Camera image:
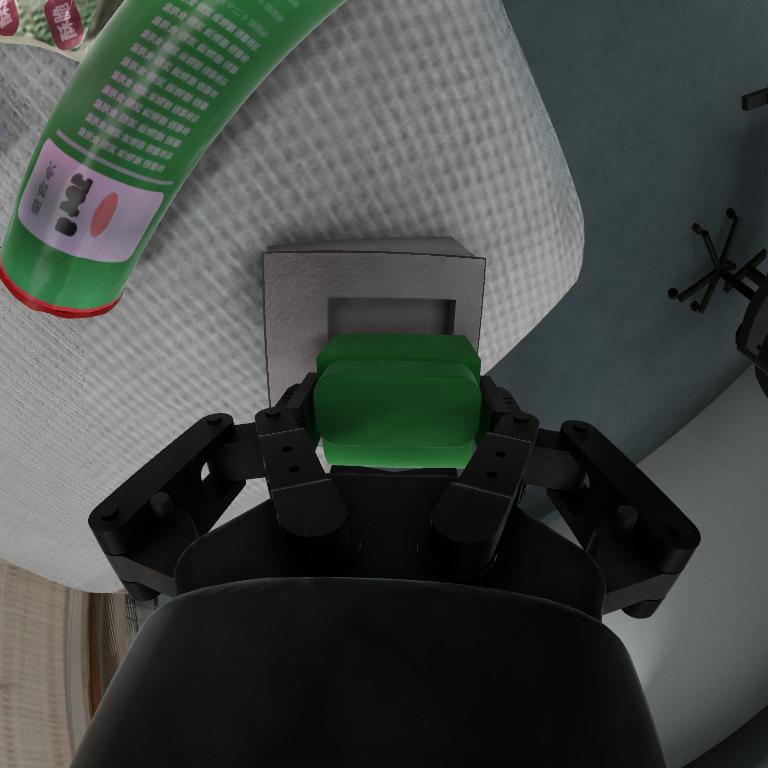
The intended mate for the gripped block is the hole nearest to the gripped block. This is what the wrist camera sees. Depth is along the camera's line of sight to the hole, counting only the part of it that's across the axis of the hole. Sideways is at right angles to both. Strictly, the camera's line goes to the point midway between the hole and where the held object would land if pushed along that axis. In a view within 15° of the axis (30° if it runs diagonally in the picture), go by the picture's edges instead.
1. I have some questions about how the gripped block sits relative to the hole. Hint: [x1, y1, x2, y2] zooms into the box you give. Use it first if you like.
[270, 260, 570, 560]
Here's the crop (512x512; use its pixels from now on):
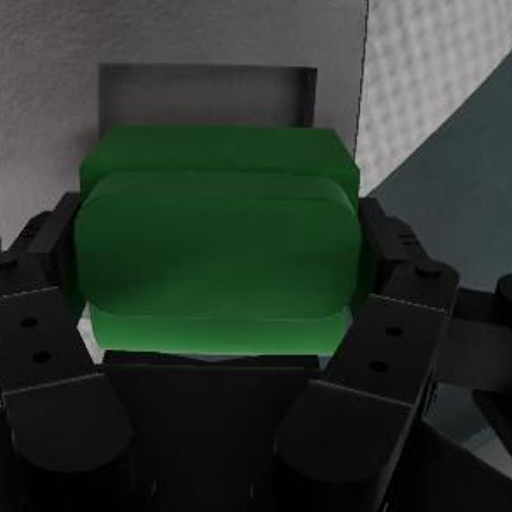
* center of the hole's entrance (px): [206, 166]
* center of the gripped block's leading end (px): [221, 227]
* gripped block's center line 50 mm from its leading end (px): [216, 315]
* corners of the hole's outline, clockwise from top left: [98, 63], [317, 67], [300, 257], [100, 262]
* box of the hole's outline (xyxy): [98, 63, 317, 262]
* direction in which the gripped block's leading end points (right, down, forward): [0.06, -0.35, 0.93]
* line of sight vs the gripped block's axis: 22°
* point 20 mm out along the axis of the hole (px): [217, 188]
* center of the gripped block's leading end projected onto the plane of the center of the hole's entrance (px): [215, 212]
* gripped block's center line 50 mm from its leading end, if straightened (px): [258, 314]
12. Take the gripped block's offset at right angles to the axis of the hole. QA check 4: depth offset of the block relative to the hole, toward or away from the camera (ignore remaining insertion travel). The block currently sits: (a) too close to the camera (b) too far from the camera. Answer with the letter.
b
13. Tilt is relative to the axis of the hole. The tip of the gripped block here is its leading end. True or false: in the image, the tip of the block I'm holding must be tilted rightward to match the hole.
False
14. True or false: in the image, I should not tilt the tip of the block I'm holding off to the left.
False
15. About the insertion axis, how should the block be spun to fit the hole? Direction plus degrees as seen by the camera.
CW 2°
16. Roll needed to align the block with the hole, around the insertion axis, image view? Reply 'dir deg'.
cw 2
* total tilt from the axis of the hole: 10°
